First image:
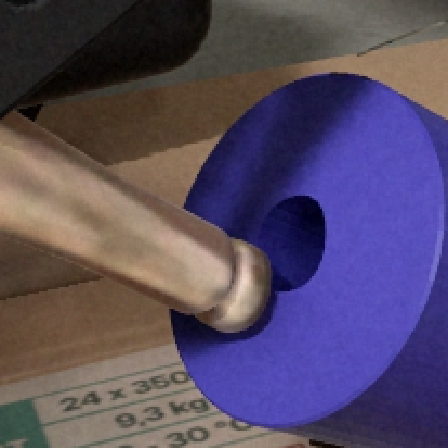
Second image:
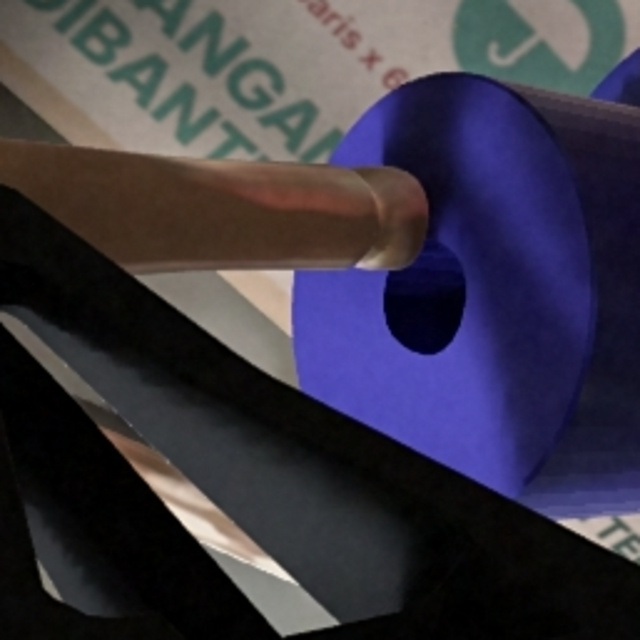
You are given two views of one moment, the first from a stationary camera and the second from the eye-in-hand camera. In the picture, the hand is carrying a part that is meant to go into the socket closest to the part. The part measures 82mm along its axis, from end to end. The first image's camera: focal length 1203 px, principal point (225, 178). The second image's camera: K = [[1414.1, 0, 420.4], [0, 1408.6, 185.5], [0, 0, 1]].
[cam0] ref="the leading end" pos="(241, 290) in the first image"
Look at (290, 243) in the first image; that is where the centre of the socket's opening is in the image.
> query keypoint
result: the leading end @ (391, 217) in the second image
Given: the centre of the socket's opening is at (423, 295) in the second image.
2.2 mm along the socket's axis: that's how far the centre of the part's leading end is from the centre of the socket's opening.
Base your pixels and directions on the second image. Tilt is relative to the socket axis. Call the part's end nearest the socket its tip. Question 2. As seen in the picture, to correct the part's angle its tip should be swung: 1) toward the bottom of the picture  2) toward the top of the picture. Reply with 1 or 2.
1
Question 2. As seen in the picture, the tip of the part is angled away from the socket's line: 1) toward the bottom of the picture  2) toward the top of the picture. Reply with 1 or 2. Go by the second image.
2
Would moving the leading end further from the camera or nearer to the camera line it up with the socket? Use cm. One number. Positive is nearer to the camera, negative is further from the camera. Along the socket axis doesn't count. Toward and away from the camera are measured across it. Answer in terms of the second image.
0.53
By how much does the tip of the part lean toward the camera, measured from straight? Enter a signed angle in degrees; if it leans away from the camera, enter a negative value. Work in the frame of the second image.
-3.8°
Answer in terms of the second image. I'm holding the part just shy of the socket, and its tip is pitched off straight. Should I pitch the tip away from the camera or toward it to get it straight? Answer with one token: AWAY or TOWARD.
TOWARD
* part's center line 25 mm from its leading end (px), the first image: (136, 238)
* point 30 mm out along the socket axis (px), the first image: (156, 191)
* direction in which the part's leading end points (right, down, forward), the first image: [0.65, 0.38, 0.66]
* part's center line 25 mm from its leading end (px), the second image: (241, 215)
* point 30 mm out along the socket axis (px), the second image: (231, 282)
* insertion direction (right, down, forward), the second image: [0.75, 0.10, 0.65]
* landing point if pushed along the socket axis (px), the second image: (404, 219)
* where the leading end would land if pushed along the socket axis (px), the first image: (250, 293)
